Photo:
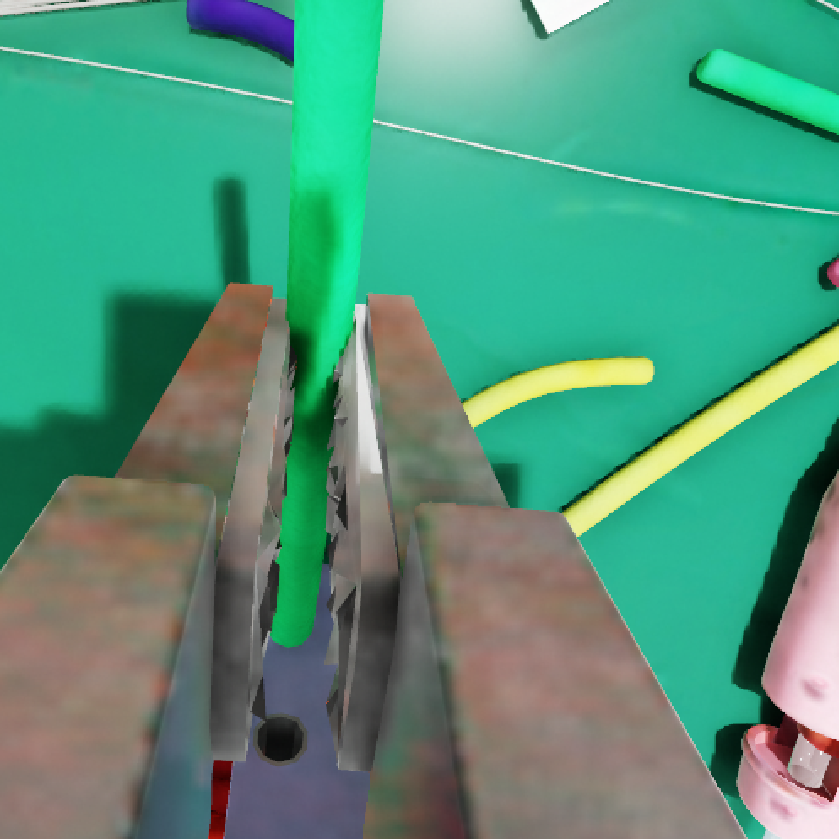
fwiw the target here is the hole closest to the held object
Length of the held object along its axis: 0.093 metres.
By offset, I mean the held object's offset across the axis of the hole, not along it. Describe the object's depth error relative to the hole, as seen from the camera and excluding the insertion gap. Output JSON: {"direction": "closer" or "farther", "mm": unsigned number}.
{"direction": "closer", "mm": 2}
